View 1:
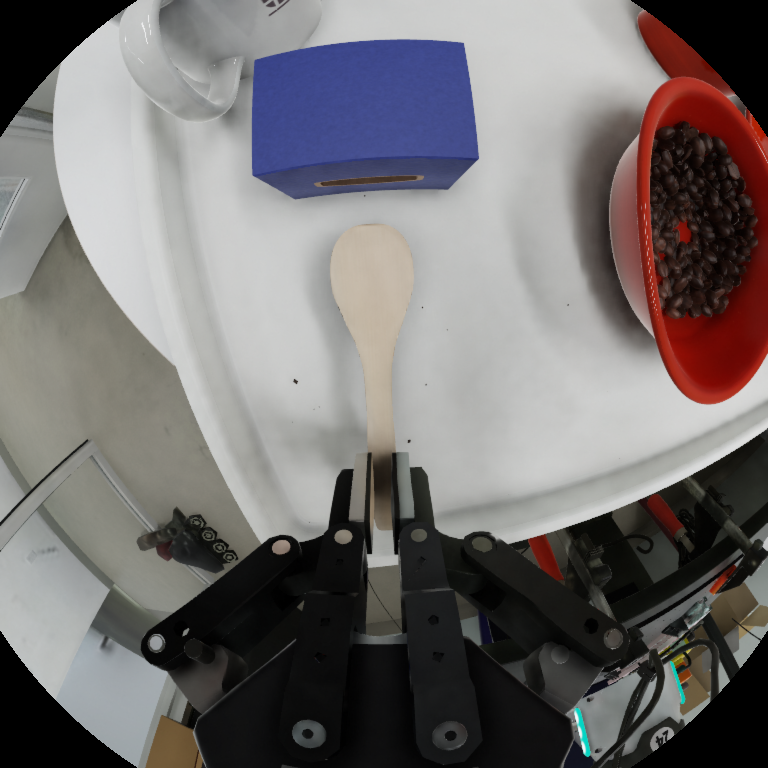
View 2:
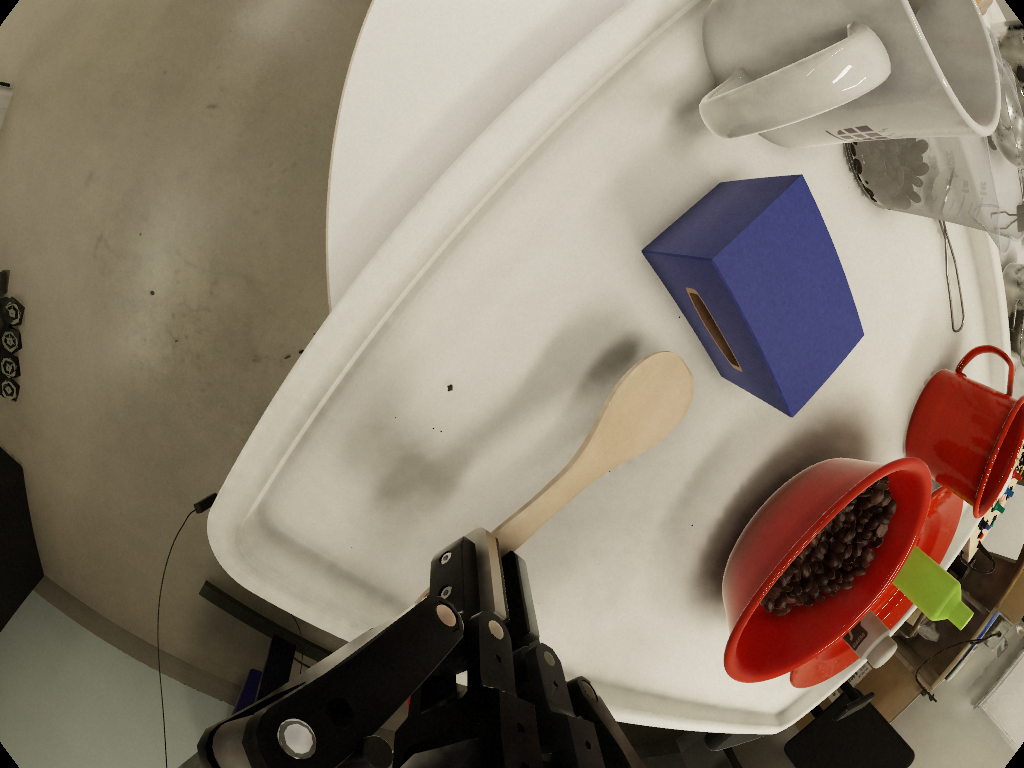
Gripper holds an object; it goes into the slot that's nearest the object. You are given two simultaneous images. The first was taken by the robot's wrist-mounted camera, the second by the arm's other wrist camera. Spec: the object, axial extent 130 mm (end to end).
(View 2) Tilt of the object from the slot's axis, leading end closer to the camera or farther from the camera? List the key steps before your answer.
If it were straight, the object would be seen about 77° from end-on
It's seen about 71° from end-on
Its back end leans 77 - 71 = 6° closer to the camera, so its leading end points farther from the camera
=> Farther
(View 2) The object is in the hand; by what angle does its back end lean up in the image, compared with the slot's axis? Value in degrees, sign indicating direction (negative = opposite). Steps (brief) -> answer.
Leading end at [685, 364]
50 mm back along its center line: [584, 468]
If it were straight, that would be at [578, 459]
The difference has a component of 10.2 px down in the image
At about 2.92 px/mm, that's 10.2 / 2.92 = 3.5 mm
Its back end leans asin(3.5 / 50) = 4° that way, so its leading end points up in the image
=> -4
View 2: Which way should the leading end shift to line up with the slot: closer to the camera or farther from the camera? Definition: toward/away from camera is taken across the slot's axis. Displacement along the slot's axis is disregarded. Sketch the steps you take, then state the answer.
View 2: leading end at [685, 364], slot at [713, 330]
View 1: leading end at [369, 223], slot at [369, 180]
Let g be the gap along the axis, d the offset away from view 2's camera, and s the offset downward in view 2
s ≈ 2.1 mm
In view 2 it looks 15.4 mm out along the axis: 0.95 g + 0.32 d = 15.4
In view 1 it looks -0.7 mm across the axis (right is positive): 0.58 d + 0.81 s = -0.7
Solving: g = 17.6 mm, d = -4.1 mm
=> Farther
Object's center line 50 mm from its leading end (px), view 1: [377, 360]
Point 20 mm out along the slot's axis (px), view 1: [372, 231]
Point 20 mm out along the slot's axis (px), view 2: [675, 366]
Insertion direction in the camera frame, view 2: [0.75, -0.66, -0.11]
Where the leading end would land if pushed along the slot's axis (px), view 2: [720, 332]
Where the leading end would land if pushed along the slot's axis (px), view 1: [367, 177]
